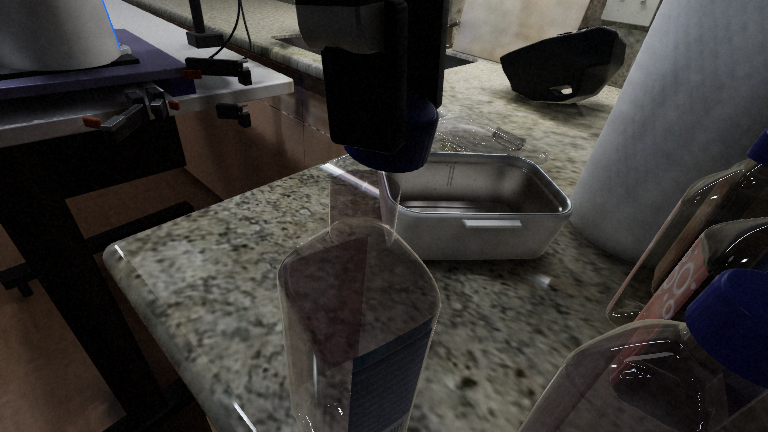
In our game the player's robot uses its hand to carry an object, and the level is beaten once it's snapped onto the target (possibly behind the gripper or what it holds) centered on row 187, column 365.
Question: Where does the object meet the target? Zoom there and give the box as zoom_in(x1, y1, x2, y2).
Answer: zoom_in(290, 90, 490, 290)
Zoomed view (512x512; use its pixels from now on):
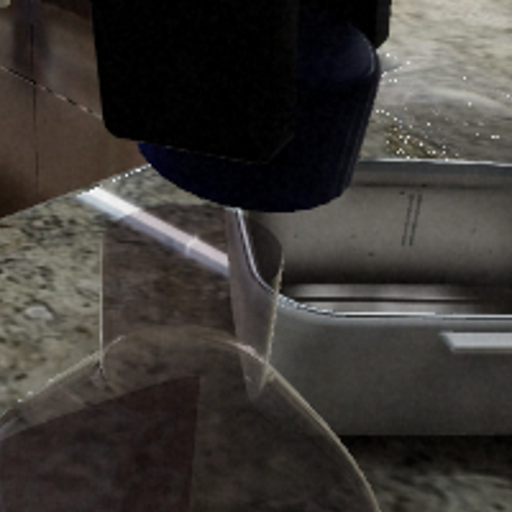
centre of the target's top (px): (193, 248)
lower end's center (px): (246, 146)
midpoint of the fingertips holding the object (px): (257, 85)
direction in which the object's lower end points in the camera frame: [-0.18, 0.73, 0.65]
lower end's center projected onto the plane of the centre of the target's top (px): (237, 225)
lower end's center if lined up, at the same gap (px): (199, 166)
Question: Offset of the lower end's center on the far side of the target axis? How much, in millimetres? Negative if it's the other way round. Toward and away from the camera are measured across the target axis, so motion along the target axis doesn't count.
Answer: 7.5
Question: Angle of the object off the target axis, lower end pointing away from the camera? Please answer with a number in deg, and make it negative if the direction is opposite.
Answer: 5.4
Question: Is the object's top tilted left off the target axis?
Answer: no
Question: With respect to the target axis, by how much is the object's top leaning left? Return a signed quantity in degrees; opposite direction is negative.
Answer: -5.4
